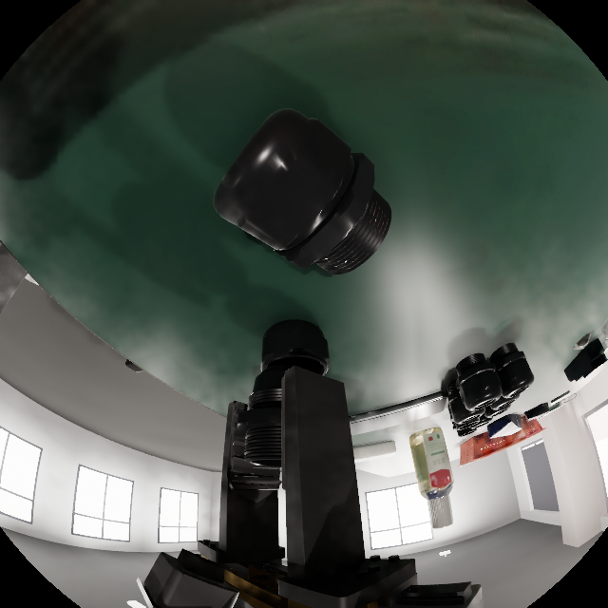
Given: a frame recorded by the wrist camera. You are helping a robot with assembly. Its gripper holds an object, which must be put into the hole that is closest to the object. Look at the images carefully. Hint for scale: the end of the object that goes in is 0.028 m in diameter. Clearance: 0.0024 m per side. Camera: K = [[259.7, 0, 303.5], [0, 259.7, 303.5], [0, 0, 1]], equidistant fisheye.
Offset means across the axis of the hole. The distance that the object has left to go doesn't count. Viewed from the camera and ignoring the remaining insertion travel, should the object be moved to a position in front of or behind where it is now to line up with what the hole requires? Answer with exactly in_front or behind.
behind
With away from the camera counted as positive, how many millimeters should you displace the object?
13.1 mm
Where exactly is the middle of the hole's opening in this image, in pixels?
(294, 371)
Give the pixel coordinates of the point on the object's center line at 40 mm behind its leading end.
(281, 451)
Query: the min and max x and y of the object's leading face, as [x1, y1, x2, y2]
[260, 364, 304, 383]
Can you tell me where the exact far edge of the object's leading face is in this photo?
(282, 383)
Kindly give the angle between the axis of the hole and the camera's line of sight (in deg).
63 degrees
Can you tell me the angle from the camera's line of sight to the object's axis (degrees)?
63 degrees
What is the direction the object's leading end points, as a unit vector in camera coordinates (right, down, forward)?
[-0.03, -0.74, 0.67]
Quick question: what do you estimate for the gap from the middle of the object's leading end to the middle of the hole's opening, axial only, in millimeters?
8.3 mm
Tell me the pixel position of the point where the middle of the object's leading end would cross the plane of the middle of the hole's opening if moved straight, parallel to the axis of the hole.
(282, 360)
